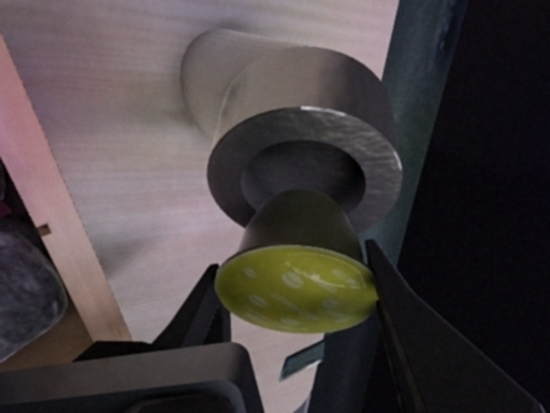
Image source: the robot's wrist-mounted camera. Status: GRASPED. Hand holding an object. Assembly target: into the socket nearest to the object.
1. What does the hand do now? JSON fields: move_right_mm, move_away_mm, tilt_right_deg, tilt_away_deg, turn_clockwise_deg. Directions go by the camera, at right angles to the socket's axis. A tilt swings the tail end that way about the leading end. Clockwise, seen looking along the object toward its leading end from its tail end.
{"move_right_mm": 0.0, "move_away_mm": -8.7, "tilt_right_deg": 1, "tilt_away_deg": 1, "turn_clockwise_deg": 0}
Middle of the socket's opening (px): [302, 187]
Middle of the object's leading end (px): [301, 213]
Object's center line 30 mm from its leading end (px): [297, 282]
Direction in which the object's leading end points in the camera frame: [0.08, -0.74, 0.66]
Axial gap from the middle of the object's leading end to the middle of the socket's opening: 5.1 mm
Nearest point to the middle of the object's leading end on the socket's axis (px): [302, 197]
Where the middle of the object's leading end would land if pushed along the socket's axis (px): [302, 203]
